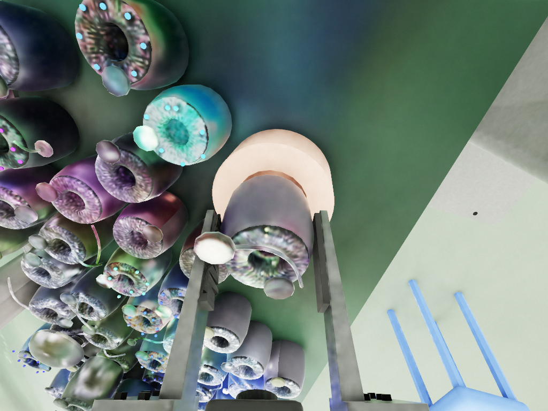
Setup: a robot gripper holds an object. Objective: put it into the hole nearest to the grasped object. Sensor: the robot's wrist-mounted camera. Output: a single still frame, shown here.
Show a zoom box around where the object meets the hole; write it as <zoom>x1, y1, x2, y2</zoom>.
<zoom>190, 60, 440, 310</zoom>
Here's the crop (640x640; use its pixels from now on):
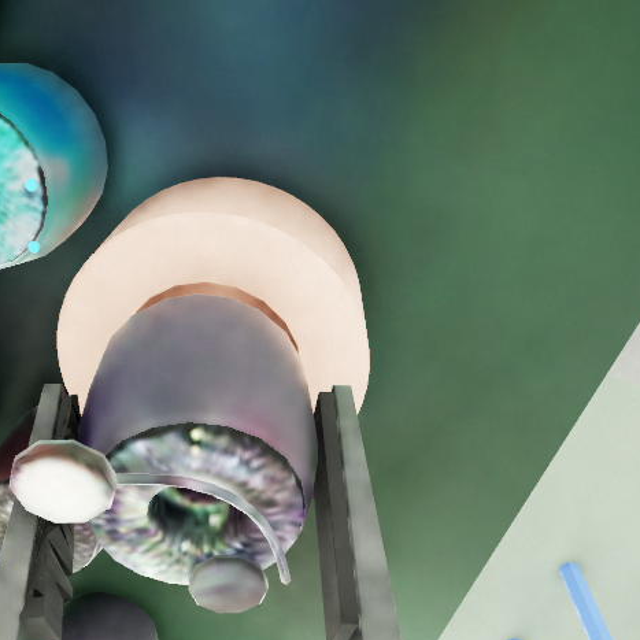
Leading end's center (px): (201, 377)
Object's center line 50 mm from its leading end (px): (194, 530)
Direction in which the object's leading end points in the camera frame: [0.01, -0.57, 0.82]

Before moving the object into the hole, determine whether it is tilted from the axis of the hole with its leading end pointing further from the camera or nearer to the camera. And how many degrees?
Nearer, 3°

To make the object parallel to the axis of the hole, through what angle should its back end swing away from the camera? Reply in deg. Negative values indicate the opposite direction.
-3

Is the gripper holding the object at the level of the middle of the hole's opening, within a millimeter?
No

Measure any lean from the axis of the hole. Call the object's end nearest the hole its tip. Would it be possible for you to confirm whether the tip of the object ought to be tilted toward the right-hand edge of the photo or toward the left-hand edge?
It ought to be tilted toward the right-hand edge.

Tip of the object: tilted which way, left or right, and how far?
8° to the left
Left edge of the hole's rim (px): (120, 341)
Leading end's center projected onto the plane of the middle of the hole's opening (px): (213, 339)
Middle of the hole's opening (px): (208, 368)
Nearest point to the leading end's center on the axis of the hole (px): (196, 408)
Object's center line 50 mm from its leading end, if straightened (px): (159, 511)

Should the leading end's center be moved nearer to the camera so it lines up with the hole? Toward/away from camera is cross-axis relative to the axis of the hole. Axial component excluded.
No

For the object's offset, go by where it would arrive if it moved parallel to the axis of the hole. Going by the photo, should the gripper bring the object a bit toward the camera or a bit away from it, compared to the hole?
A bit away from the camera, 9.5 mm.
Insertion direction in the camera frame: [0.14, -0.49, 0.86]
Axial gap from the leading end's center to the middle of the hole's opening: 21.4 mm
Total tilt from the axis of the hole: 9°
